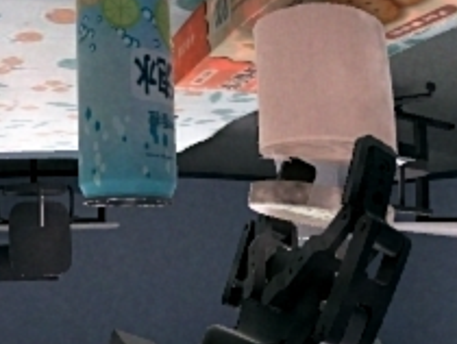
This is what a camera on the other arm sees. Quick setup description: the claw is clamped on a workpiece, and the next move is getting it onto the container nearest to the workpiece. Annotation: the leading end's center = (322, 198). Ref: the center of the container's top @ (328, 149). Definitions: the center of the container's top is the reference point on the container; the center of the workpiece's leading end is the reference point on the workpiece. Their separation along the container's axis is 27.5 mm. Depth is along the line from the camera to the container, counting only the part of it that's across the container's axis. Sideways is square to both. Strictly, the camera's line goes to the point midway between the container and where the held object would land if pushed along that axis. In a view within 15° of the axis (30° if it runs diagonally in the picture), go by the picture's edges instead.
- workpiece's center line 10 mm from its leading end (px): (320, 215)
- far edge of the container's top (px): (328, 160)
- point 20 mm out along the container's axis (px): (329, 185)
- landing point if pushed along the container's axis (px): (321, 148)

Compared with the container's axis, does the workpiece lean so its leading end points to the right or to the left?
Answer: right

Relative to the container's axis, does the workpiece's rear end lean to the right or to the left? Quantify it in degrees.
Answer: 8° left
